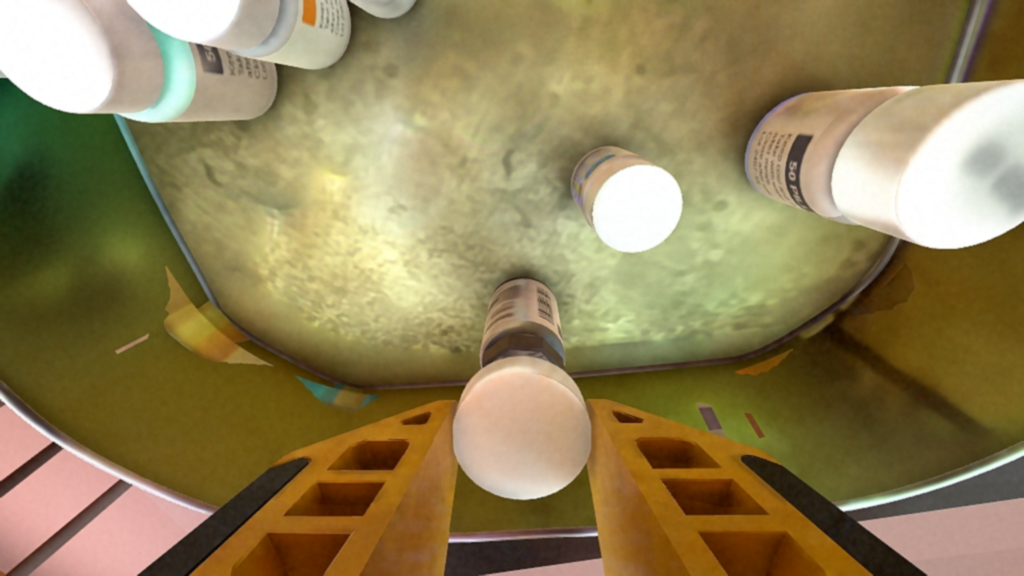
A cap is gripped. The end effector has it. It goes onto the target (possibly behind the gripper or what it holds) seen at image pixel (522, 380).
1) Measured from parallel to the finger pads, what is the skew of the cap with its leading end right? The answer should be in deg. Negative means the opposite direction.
0
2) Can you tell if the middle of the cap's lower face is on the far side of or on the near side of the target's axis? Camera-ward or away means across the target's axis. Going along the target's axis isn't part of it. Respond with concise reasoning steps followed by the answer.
Leading end at x=521, y=415, target at x=522, y=380
Gap along the axis ≈ 20.8 mm
Pushed straight on, it lands at x=522, y=366
Its miss has a component of 14.6 px to the near side
Scale that way ≈ 2.56 px/mm
Offset = 14.6 / 2.56 = 5.7 mm
=> Near side
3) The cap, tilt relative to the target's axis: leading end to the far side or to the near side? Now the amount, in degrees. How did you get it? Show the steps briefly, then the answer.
Leading end at x=521, y=415
10 mm back along its center line: x=521, y=438
If it were straight, that would be at x=521, y=446
The difference has a component of 7.5 px to the near side
At about 3.08 px/mm, that's 7.5 / 3.08 = 2.4 mm
Its tail end leans asin(2.4 / 10) = 14° that way, so its leading end points to the far side
=> 14 deg to the far side
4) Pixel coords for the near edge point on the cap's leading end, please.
x=522, y=355
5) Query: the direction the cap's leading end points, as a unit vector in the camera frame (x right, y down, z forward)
[0.02, -0.19, 0.98]
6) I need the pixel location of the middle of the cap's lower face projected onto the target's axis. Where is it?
x=521, y=431
